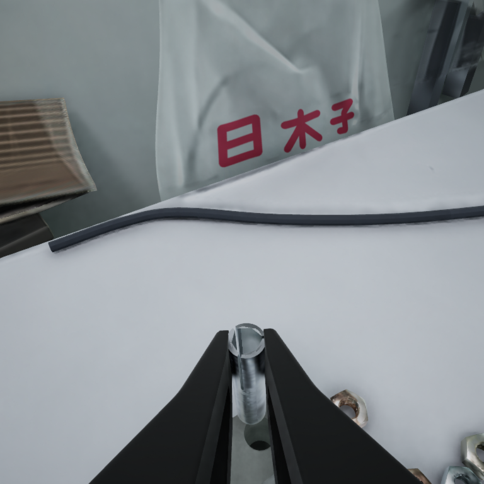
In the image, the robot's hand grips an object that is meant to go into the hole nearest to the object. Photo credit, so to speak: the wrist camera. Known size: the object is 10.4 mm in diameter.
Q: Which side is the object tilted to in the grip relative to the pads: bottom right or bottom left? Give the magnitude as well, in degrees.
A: Right, 0.3 deg
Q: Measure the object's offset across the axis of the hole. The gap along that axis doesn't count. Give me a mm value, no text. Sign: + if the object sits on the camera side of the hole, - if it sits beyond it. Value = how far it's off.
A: -3.4
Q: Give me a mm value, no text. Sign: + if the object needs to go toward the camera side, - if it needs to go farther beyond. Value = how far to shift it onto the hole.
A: 3.4
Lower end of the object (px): [251, 409]
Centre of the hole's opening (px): [259, 433]
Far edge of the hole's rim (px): [259, 416]
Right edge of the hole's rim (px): [275, 432]
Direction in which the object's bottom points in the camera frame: [0.05, 0.71, 0.71]
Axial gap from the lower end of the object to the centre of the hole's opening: 14.3 mm
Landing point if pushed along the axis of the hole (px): [252, 423]
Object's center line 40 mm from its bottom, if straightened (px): [247, 353]
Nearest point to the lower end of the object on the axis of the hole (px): [259, 418]
